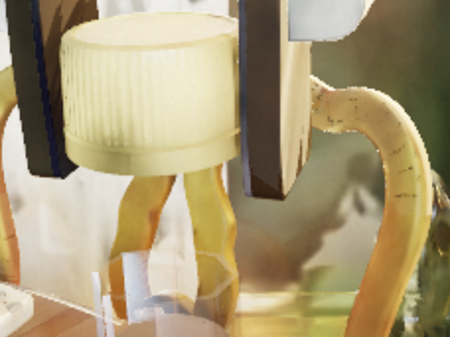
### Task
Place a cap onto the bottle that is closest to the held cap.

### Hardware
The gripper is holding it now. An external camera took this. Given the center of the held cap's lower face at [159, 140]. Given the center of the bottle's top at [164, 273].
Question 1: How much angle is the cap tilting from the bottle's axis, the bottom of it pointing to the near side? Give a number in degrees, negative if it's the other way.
-5

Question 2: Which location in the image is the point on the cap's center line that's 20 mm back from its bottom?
[152, 28]

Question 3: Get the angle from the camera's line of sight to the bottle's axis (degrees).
66 degrees

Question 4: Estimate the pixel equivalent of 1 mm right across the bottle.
5.3

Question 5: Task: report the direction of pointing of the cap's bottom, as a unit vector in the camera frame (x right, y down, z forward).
[-0.02, 0.95, 0.32]

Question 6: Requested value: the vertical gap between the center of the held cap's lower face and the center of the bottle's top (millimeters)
25.4 mm

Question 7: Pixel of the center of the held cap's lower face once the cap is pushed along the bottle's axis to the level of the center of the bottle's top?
[164, 273]

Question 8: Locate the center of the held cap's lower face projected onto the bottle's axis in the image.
[159, 140]

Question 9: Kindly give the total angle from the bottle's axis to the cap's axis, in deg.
6 degrees
